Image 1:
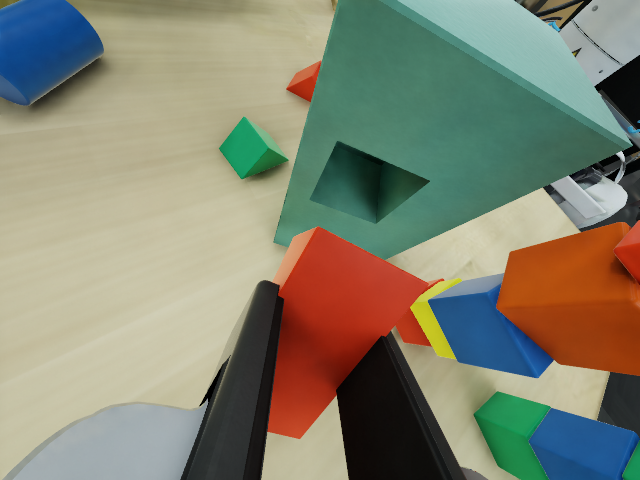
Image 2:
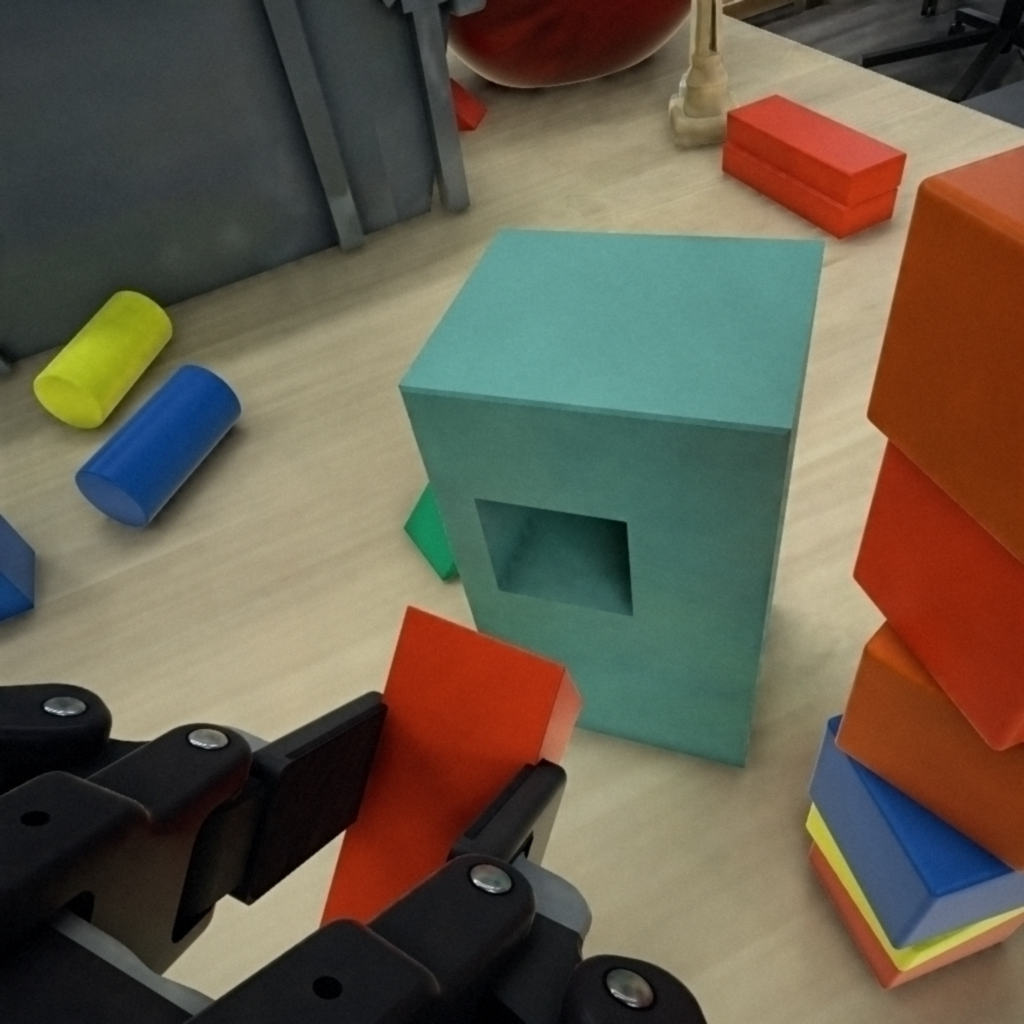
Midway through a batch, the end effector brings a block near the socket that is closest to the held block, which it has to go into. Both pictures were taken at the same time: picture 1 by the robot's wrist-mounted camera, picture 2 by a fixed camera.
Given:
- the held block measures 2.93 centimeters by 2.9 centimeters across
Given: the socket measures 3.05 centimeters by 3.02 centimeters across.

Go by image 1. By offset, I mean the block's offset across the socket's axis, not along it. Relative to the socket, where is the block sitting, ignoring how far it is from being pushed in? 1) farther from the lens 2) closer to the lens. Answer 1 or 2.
2
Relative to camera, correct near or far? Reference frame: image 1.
Far
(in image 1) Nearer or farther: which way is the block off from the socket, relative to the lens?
Nearer
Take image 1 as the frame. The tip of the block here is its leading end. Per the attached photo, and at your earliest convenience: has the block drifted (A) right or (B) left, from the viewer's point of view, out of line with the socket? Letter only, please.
B
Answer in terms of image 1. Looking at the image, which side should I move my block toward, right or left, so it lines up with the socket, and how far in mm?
Right, 0.7 mm
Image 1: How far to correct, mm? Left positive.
-0.7 mm
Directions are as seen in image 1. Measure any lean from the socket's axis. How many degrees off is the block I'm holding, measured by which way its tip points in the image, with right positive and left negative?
14°
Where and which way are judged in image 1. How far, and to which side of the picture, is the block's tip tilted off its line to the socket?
14° to the right
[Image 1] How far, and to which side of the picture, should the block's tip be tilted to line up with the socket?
14° to the left
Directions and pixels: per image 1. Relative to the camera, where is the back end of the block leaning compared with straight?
Away from the camera
